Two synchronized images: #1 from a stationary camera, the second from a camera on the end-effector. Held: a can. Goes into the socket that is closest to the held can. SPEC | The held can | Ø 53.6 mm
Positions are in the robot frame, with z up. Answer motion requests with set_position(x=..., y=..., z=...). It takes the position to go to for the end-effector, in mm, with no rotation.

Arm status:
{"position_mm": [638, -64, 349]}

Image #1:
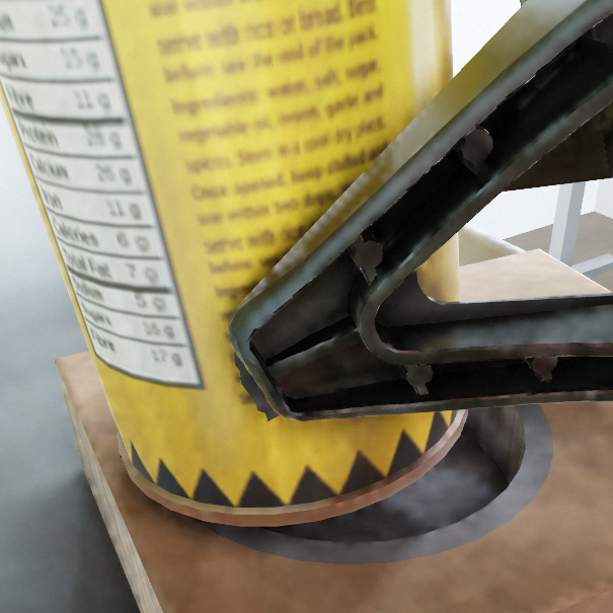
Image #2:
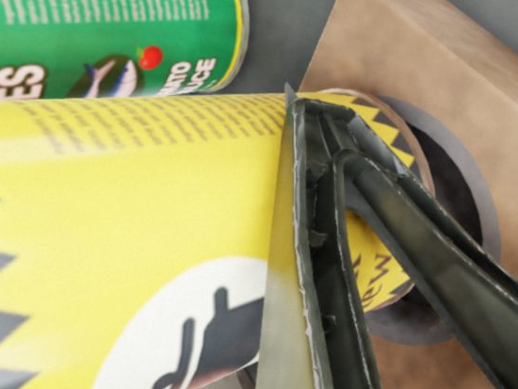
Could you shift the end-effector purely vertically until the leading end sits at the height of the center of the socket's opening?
set_position(x=638, y=-64, z=344)

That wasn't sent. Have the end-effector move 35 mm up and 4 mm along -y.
set_position(x=638, y=-68, z=384)
